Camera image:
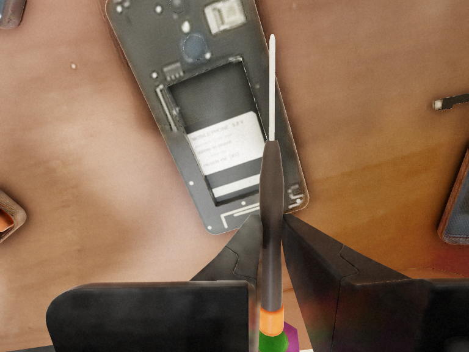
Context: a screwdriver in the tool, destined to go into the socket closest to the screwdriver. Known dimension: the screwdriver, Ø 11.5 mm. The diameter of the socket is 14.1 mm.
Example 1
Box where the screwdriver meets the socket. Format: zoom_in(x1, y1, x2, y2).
zoom_in(220, 212, 360, 352)
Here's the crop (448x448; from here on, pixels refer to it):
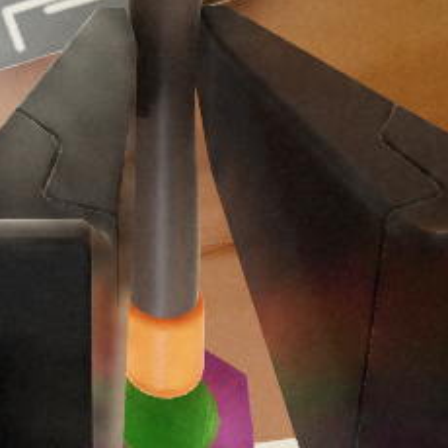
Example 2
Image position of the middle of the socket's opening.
(161, 407)
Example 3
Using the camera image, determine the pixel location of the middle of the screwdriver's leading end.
(162, 369)
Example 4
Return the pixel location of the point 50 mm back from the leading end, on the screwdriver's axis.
(163, 39)
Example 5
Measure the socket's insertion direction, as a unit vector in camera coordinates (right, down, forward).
[-0.03, 0.94, 0.34]
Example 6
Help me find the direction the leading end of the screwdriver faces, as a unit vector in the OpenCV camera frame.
[0.03, 0.98, 0.20]
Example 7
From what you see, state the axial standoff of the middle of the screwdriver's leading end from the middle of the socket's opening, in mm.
2 mm
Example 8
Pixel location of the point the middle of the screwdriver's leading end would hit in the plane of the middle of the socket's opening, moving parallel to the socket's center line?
(161, 380)
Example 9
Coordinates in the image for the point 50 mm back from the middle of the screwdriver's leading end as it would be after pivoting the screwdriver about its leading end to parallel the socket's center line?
(195, 66)
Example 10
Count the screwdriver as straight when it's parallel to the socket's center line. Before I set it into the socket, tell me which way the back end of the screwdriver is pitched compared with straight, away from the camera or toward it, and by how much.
Away from the camera by 7°
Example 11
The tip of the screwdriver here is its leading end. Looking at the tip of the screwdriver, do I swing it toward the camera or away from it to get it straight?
Away
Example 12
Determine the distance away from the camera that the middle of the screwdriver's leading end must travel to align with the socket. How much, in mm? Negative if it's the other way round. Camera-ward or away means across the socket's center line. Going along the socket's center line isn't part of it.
-4
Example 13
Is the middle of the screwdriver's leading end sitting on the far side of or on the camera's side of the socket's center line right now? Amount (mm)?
far side, 4 mm
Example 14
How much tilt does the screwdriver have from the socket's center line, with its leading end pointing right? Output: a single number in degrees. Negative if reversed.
5
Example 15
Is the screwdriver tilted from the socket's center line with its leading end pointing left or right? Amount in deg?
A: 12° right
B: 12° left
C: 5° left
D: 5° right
D
